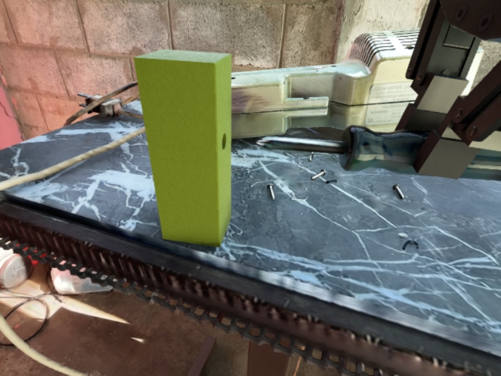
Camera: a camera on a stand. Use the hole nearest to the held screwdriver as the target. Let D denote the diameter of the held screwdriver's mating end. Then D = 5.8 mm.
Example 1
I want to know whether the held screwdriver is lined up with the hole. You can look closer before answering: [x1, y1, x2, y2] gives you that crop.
[170, 60, 320, 210]
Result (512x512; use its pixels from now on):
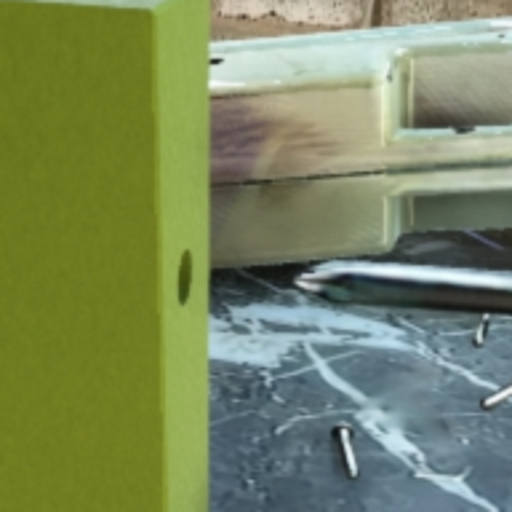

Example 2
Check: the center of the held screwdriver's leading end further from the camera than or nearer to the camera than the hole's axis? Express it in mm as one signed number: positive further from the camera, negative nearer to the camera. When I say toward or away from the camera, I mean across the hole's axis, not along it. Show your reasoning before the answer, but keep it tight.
Leading end at [293, 278], hole at [184, 277]
Gap along the axis ≈ 16.6 mm
Pushed straight in, it lands at [173, 266]
Its miss has a component of 12.3 px nearer to the camera
Scale that way ≈ 1.69 px/mm
Offset = 12.3 / 1.69 = 7.3 mm
Answer: -7.3

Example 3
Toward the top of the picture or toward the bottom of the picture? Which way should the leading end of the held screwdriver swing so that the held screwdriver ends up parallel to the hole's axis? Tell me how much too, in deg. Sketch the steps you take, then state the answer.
Leading end at [293, 278]
20 mm back along its center line: [443, 289]
If it were straight, that would be at [444, 294]
The difference has a component of 5.0 px toward the top of the picture
At about 7.69 px/mm, that's 5.0 / 7.69 = 0.7 mm
Its back end leans asin(0.7 / 20) = 2° that way, so its leading end points toward the bottom of the picture
Answer: 2 degrees up

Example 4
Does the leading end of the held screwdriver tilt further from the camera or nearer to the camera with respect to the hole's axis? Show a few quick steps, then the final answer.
If it were straight, the held screwdriver would be seen about 83° from end-on
It's seen about 90° from end-on
Its back end leans 90 - 83 = 7° further from the camera, so its leading end points nearer to the camera
Answer: Nearer
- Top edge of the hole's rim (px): [187, 248]
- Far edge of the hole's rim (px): [191, 278]
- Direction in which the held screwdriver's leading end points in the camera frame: [-1.00, -0.07, 0.00]
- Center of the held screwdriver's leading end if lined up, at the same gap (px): [299, 289]
